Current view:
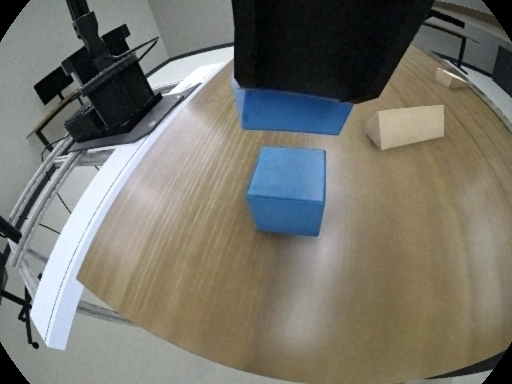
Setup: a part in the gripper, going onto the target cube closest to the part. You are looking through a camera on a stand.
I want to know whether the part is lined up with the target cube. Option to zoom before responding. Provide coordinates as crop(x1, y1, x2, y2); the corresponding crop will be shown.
crop(170, 20, 390, 240)
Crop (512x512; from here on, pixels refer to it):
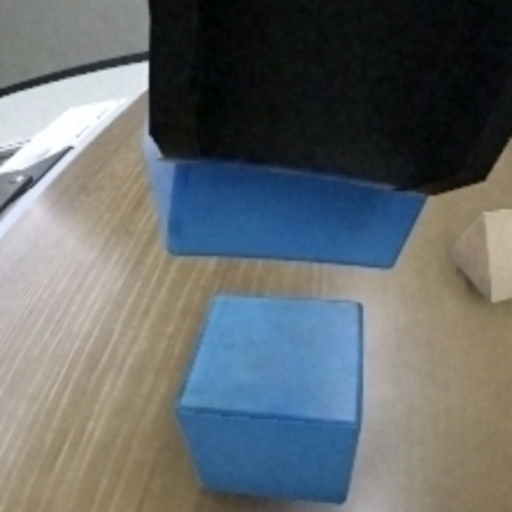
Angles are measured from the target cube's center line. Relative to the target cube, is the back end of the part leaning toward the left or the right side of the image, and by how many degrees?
Toward the right side, 19 degrees
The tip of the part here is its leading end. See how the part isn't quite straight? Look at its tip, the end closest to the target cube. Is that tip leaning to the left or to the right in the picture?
Left
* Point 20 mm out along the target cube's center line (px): (267, 255)
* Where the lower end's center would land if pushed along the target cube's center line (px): (275, 355)
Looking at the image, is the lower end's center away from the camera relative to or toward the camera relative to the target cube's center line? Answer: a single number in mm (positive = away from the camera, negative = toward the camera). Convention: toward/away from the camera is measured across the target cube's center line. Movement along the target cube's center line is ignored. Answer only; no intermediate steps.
-1.5
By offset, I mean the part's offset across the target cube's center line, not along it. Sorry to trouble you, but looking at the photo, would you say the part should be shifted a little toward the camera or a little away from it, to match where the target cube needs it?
away
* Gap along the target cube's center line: 30.6 mm
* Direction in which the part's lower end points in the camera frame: [-0.15, 0.59, 0.79]
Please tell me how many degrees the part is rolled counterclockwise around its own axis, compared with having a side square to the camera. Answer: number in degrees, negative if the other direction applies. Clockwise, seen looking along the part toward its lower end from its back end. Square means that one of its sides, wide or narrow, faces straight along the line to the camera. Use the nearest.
22
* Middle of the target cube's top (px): (276, 349)
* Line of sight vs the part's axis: 63 degrees
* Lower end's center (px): (257, 197)
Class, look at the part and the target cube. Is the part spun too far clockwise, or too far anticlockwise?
anticlockwise
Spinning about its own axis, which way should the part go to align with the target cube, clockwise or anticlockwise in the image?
It should go clockwise.
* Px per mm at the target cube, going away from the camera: 4.1
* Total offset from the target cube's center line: 1.6 mm
